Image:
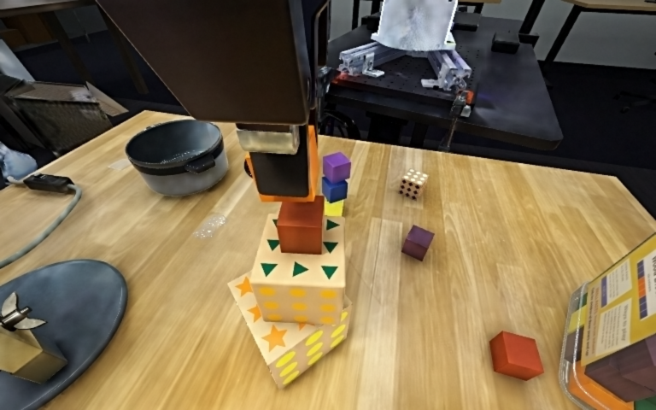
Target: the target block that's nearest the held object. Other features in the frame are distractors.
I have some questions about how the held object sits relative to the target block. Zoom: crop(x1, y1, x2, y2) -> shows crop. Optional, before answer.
crop(250, 140, 370, 260)
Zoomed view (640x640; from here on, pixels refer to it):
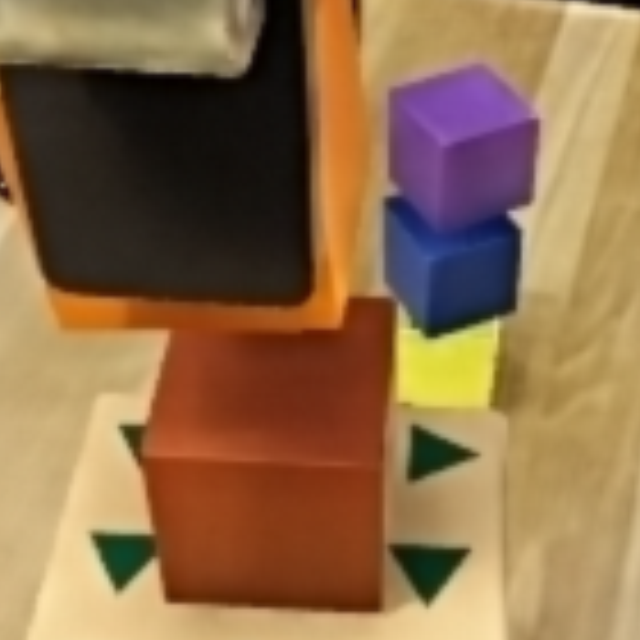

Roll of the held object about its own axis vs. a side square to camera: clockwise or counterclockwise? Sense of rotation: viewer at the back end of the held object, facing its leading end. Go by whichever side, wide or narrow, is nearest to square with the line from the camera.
clockwise

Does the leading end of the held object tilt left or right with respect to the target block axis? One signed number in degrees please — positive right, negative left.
6.0

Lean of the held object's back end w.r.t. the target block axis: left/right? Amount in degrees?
6.0° left

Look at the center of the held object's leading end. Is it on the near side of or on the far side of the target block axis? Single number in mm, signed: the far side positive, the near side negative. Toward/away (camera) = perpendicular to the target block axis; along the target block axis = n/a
-3.8
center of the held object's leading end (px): (225, 238)
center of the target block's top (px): (275, 369)
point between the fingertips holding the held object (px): (230, 152)
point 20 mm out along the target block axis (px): (264, 222)
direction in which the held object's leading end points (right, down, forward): [0.09, 0.71, 0.69]
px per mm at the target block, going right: 9.4
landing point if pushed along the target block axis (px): (241, 398)
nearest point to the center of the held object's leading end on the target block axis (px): (263, 211)
